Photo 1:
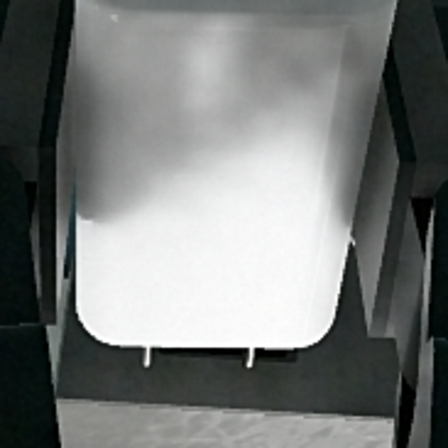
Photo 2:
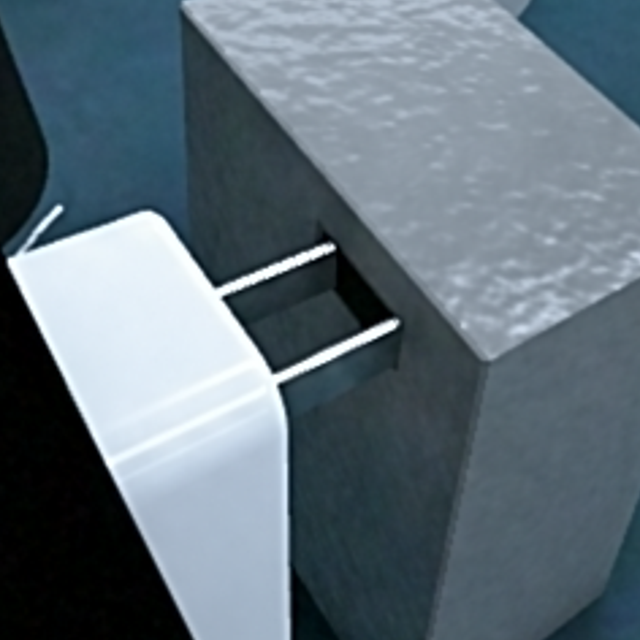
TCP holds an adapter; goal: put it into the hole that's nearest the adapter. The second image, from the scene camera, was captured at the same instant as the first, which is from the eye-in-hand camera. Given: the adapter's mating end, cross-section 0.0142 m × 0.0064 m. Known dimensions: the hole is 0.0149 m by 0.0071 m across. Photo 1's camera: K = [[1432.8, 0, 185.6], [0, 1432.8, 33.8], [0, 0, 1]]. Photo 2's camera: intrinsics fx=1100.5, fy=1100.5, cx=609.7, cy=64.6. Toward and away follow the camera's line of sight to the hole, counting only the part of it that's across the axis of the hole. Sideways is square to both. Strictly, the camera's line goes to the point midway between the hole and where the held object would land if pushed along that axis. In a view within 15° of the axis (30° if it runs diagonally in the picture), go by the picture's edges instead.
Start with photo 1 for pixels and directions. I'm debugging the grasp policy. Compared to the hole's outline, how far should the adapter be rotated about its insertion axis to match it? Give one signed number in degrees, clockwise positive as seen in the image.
4°
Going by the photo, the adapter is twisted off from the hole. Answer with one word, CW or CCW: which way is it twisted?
CCW
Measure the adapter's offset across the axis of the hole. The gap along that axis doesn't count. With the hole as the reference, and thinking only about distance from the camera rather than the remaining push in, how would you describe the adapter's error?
Closer to the camera than the target
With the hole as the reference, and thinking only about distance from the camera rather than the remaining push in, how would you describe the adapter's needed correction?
Further from the camera
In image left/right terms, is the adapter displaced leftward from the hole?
Yes
